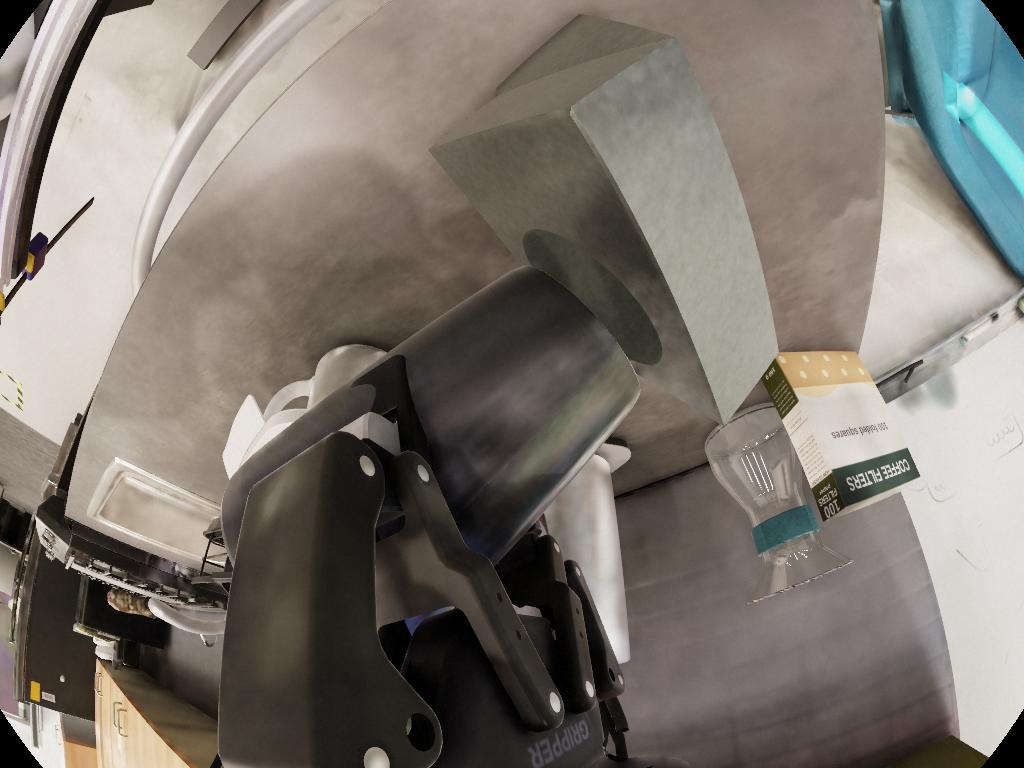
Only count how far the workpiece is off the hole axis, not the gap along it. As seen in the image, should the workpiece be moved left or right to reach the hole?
Left
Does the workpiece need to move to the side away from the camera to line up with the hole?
Yes
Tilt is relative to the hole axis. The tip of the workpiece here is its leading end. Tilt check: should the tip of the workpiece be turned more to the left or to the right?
left
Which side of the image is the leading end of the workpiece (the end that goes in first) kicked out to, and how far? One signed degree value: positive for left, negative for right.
-4°
